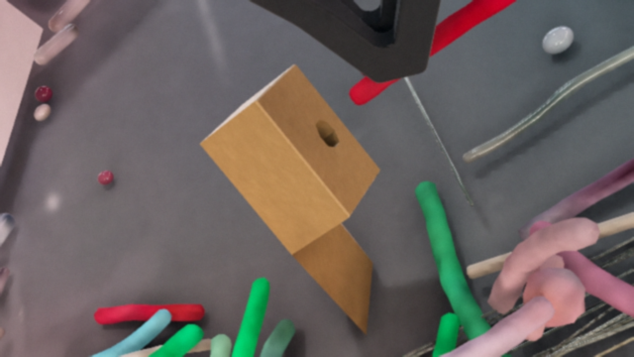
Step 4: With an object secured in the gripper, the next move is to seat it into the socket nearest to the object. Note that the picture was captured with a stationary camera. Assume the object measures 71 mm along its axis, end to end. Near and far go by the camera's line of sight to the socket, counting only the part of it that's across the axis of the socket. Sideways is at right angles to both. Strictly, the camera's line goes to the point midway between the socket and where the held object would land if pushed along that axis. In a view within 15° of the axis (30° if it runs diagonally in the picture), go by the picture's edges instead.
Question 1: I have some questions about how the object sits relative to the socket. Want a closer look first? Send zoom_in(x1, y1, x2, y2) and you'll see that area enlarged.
zoom_in(290, 50, 400, 160)
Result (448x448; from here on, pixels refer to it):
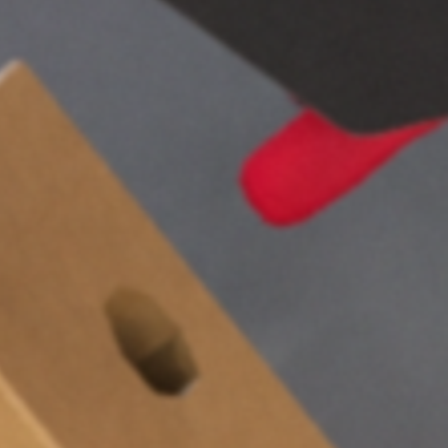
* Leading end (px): (255, 201)
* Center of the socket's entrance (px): (152, 343)
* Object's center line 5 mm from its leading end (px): (311, 164)
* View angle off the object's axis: 65°
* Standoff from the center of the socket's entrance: 14.4 mm

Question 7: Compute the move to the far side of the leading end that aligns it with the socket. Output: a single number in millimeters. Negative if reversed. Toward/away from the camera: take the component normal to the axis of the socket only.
2.8

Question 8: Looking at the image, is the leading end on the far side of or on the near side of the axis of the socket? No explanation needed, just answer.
Near side

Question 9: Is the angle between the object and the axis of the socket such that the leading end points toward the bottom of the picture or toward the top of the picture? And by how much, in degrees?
2° up
